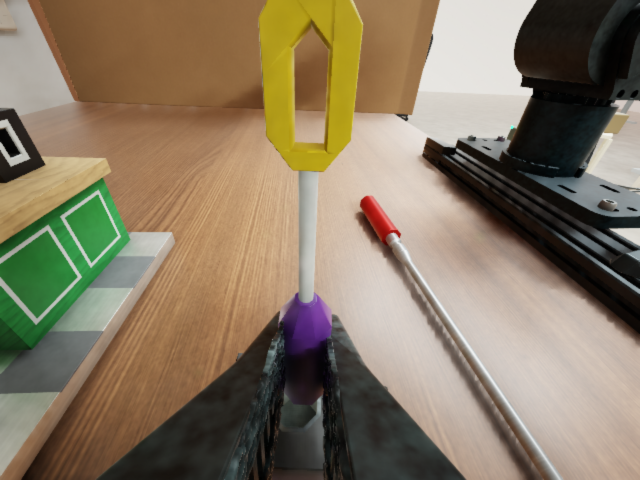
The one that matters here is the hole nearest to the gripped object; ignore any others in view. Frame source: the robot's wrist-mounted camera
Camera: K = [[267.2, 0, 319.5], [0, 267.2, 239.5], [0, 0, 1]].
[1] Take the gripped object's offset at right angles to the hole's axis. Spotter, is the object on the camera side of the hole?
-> No
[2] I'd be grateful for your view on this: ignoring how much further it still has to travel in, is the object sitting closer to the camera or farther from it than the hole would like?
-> farther
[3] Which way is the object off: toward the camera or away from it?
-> Away from the camera, 1.8 mm.
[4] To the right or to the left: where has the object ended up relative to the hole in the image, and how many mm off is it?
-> To the right, 3.1 mm
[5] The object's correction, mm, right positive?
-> -3.1 mm
